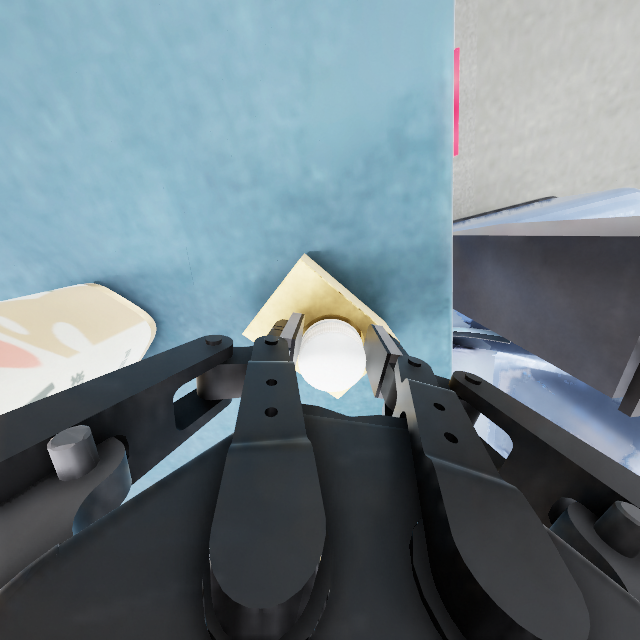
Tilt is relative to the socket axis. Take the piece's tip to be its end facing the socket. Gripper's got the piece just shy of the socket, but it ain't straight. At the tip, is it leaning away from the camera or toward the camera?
Away
